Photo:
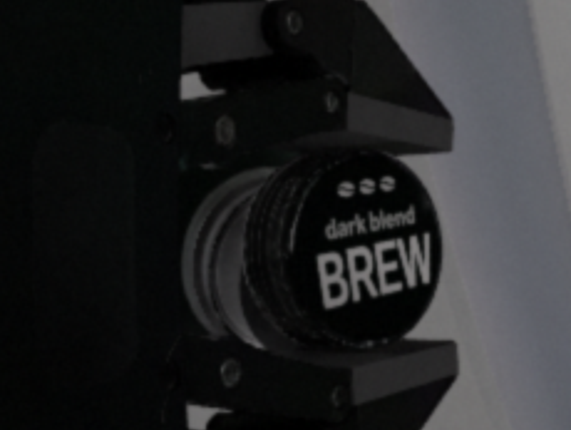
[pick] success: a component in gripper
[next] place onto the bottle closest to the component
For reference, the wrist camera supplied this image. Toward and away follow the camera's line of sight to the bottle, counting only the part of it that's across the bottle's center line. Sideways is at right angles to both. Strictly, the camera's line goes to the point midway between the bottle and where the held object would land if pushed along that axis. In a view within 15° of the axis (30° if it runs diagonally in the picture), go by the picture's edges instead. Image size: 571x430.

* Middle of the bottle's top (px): [312, 283]
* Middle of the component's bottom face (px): [321, 249]
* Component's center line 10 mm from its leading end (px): [348, 249]
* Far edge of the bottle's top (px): [375, 307]
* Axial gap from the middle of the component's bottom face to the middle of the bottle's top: 7 mm
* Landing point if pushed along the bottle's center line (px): [307, 244]
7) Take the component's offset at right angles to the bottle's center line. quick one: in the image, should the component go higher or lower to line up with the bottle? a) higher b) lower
b
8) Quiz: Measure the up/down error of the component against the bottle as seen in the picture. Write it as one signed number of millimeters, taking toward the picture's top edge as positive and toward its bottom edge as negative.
+7 mm
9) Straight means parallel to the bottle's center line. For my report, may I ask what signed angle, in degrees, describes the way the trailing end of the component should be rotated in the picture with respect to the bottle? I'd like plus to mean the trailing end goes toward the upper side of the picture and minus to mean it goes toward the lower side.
-11°
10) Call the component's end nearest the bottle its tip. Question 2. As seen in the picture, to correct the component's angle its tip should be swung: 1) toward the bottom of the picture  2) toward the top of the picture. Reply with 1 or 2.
2
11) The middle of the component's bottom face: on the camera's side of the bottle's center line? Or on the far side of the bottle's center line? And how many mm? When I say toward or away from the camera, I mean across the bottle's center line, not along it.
4 mm to the camera's side
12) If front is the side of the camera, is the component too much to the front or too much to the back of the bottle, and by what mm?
Too much to the front, 4 mm.
